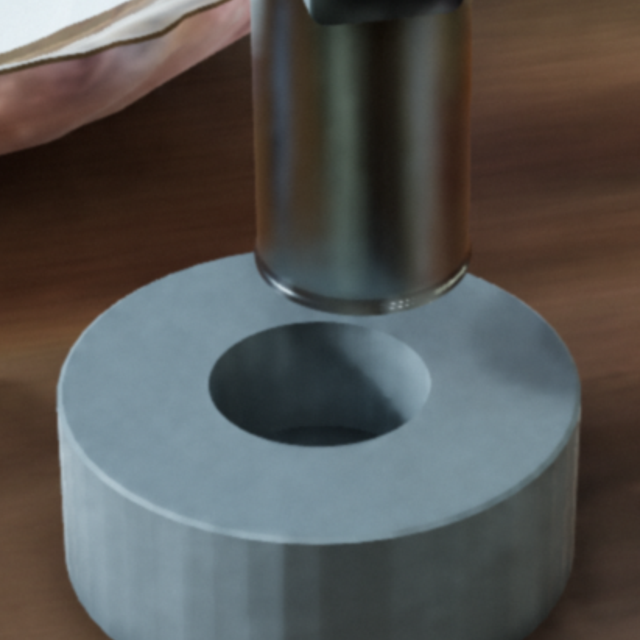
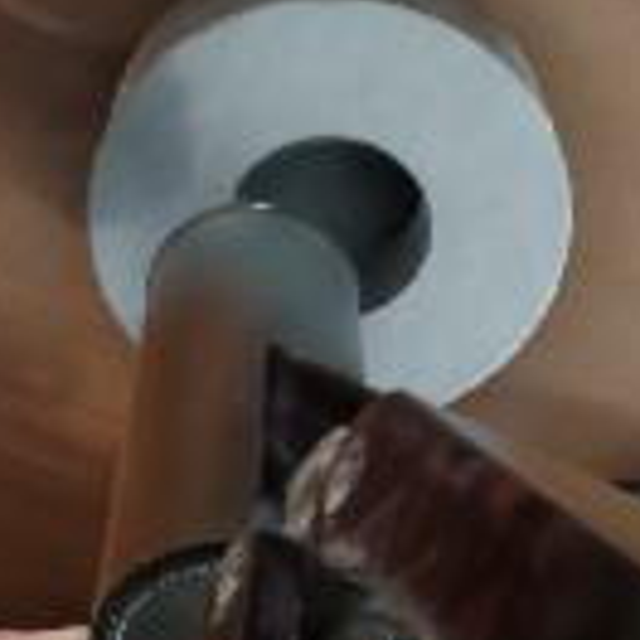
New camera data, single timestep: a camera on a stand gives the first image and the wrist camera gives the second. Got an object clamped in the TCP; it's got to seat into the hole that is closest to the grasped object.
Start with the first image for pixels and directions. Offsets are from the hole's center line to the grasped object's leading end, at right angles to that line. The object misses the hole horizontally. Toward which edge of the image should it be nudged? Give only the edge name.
left
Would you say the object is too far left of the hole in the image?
No
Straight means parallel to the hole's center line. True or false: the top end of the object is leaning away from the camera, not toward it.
False
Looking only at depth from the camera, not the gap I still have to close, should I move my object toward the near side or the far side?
Toward the near side.
